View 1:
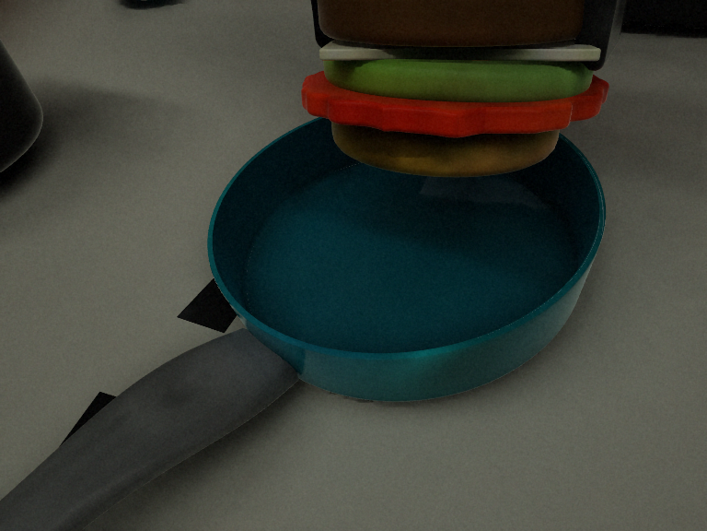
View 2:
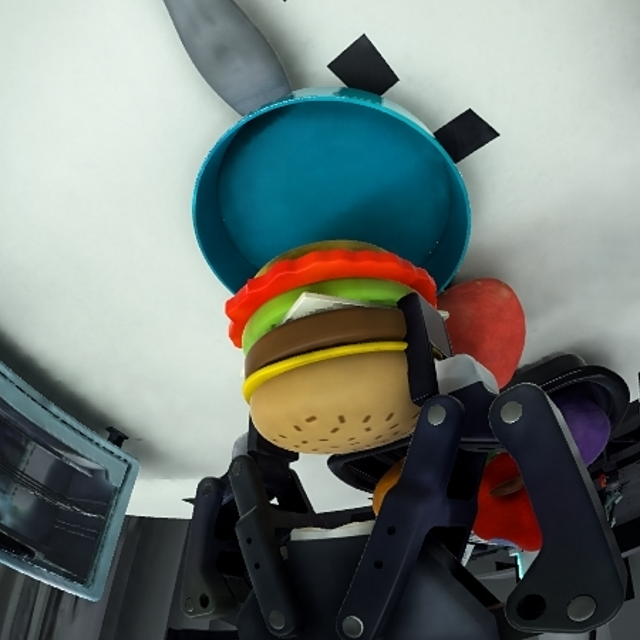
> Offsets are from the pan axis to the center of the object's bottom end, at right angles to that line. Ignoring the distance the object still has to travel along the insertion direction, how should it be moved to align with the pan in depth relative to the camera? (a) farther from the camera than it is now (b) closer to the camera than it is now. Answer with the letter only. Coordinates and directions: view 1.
b

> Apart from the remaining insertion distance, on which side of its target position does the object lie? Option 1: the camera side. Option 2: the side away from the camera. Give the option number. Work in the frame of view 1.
2

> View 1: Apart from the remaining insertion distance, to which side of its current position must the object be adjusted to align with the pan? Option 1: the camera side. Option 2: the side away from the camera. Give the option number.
1

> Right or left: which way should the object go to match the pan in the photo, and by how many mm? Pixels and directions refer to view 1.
Left, 14.2 mm

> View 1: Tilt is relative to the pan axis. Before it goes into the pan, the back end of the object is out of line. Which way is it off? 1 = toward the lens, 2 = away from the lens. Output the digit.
2

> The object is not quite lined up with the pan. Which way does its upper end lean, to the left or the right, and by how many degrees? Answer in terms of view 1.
To the right, 7°
